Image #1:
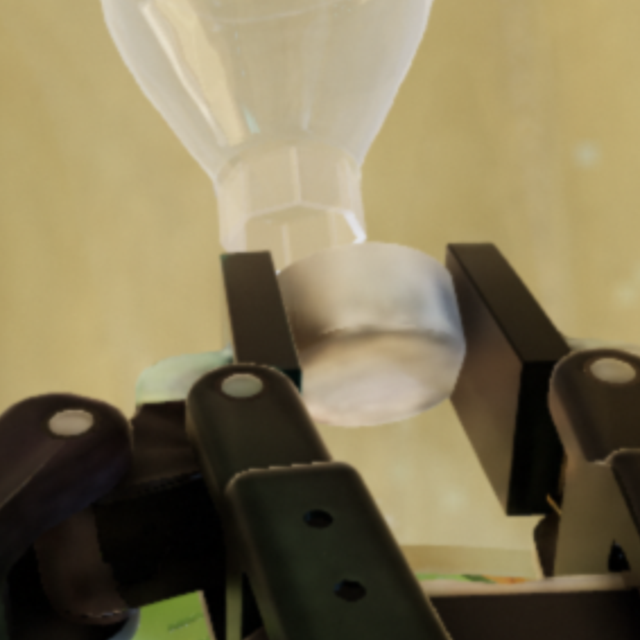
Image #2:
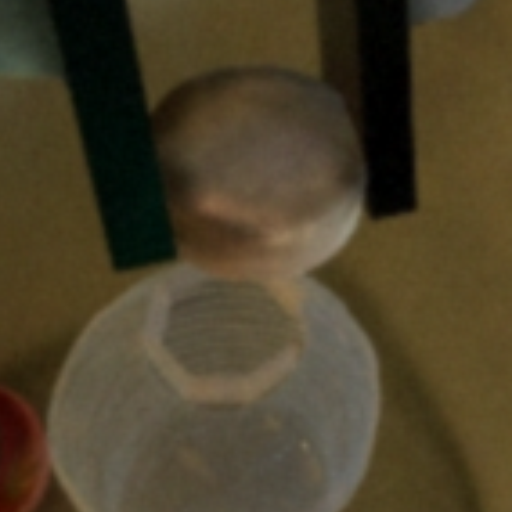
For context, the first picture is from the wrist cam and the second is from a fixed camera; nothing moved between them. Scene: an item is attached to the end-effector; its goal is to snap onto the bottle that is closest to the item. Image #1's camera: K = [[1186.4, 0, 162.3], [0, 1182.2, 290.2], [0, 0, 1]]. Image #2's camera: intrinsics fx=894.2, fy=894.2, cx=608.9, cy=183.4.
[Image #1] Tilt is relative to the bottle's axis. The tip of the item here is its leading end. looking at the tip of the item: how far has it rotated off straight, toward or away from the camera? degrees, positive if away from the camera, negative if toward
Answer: +6°
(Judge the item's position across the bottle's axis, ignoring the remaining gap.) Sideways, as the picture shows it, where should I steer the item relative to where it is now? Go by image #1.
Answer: Further left
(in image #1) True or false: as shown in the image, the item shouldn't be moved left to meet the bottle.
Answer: False
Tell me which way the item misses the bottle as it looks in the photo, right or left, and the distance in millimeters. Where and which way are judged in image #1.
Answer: Right, 8.4 millimeters
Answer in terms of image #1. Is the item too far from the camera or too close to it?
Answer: Too close to the camera, by 9.5 mm.
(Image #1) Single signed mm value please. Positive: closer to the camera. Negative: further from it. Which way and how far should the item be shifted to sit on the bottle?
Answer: -9.5
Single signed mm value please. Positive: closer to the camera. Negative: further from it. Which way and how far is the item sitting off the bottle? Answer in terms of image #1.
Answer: 9.5
